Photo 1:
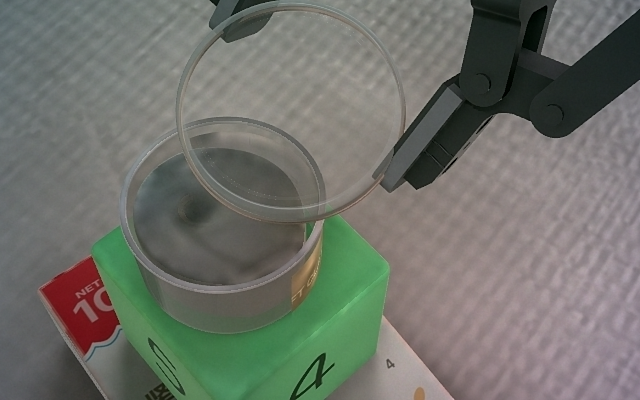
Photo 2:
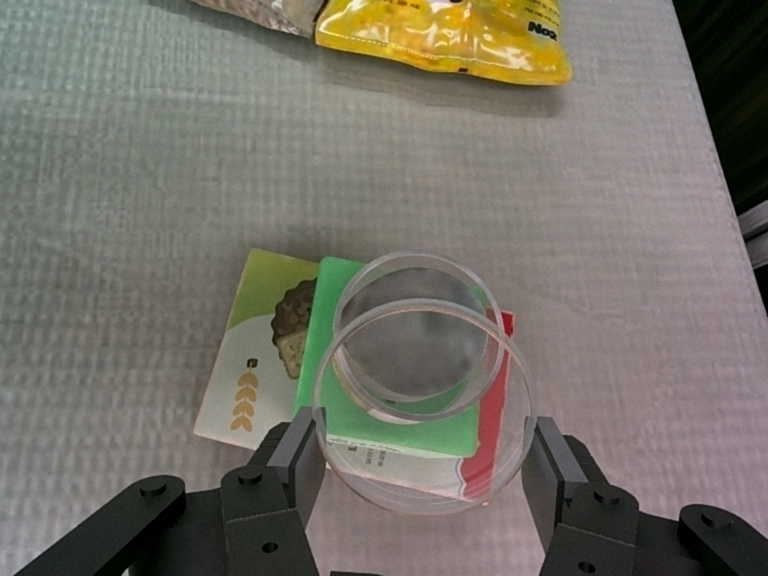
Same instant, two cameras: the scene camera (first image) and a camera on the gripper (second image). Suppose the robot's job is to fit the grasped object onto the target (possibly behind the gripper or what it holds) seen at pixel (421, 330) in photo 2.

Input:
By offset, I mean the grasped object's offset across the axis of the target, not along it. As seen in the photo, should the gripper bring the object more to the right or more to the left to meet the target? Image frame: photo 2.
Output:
It should bring it more to the right.
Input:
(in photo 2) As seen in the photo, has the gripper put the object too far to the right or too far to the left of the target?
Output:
It has put it too far to the left.
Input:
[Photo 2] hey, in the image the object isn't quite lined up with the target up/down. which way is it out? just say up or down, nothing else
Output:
down
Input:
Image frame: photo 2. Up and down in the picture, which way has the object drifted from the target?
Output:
Down
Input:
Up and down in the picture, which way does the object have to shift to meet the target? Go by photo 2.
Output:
Up
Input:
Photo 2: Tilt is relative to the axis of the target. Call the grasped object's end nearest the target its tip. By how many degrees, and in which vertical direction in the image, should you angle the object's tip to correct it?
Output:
17° up
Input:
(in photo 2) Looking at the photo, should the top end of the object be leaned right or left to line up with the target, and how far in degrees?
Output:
Right, 10°
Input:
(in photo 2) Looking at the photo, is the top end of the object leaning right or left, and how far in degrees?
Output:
Left, 10°
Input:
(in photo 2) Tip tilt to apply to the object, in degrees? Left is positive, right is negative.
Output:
+10°
